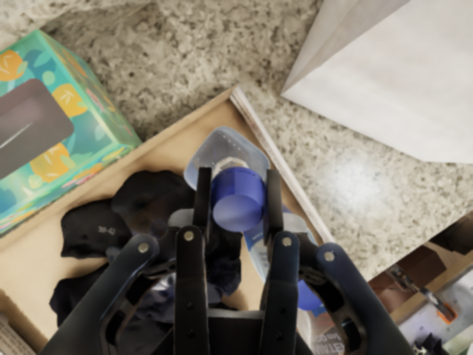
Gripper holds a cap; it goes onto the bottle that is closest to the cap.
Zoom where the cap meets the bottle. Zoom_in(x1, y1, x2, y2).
zoom_in(190, 120, 300, 230)
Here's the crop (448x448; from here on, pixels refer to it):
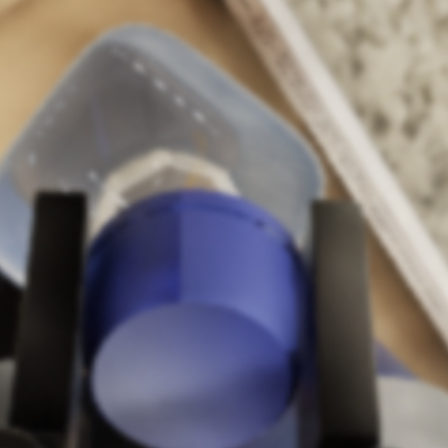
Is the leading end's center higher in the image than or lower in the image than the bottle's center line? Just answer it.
lower
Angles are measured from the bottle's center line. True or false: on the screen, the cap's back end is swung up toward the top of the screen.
False
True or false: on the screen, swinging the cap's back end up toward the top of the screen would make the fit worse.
False
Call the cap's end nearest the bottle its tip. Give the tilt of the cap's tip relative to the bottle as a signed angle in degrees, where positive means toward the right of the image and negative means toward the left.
+7°
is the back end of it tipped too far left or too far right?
left
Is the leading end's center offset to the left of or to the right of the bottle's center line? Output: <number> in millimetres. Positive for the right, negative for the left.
-0.5
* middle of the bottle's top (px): [177, 236]
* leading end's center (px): [193, 281]
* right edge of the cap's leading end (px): [305, 287]
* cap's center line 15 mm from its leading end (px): [192, 348]
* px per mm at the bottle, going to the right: 6.1
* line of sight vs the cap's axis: 36°
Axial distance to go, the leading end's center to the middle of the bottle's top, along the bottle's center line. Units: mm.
Unclear from nearly end-on: roughly 17 to 37 mm. A look from the side would settle it.
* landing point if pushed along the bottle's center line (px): [173, 253]
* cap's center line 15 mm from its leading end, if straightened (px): [208, 301]
